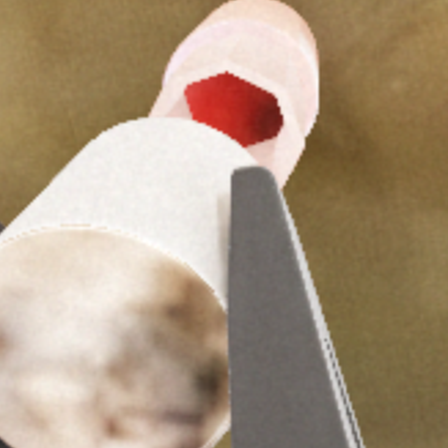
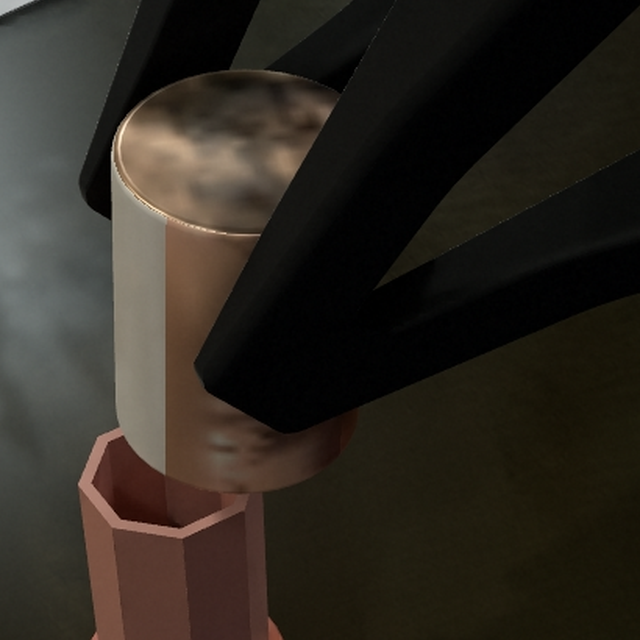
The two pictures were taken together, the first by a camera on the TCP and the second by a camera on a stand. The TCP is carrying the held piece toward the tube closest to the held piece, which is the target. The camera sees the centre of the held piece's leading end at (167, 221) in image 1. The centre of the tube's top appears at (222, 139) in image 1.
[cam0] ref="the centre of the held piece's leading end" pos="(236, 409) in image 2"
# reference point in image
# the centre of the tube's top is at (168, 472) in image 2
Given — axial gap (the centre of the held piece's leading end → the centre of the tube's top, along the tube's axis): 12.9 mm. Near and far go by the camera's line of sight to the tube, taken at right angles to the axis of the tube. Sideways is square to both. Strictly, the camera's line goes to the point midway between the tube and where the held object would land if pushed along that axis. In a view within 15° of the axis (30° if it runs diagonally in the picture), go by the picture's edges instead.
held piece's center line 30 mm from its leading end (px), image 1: (106, 333)
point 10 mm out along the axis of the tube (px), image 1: (215, 157)
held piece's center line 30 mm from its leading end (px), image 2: (244, 192)
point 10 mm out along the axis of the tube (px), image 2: (163, 408)
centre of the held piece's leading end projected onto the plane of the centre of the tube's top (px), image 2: (241, 492)
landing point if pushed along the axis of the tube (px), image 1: (181, 192)

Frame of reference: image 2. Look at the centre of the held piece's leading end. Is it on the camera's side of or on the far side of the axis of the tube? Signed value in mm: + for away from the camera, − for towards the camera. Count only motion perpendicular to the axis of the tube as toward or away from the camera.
-4.0

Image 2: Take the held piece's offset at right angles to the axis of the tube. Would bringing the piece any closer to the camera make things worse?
Yes

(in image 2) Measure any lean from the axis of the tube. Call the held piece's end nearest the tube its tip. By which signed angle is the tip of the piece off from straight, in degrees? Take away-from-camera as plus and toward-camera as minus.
+2°
